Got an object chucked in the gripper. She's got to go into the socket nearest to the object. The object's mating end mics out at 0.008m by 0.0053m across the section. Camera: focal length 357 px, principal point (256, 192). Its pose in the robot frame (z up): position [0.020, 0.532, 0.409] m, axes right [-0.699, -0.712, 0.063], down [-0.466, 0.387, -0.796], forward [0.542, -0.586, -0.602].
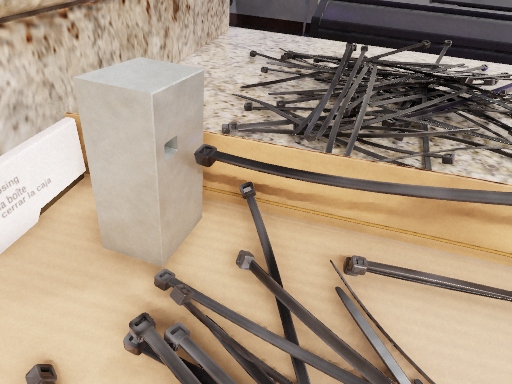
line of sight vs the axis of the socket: 63°
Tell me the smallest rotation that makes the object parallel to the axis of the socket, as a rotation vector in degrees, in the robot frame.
[3, -6, 0]
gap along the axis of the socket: 0.011 m
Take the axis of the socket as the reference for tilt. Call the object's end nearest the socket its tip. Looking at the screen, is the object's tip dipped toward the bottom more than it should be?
Yes
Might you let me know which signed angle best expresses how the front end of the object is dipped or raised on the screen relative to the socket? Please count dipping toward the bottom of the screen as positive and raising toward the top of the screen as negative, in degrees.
+5°
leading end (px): (197, 153)
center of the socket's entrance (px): (171, 148)
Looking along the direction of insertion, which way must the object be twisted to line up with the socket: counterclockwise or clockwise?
clockwise
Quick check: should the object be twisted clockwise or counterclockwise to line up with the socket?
clockwise
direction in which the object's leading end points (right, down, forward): [-0.94, -0.15, 0.29]
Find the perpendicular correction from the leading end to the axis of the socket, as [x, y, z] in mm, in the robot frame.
[-0.1, 0.3, -0.1]
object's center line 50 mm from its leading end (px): (326, 170)
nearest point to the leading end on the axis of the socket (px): (197, 154)
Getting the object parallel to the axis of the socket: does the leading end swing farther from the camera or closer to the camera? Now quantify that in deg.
closer, 4°
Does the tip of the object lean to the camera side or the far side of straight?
It leans to the far side, by 4°.
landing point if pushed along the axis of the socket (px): (171, 147)
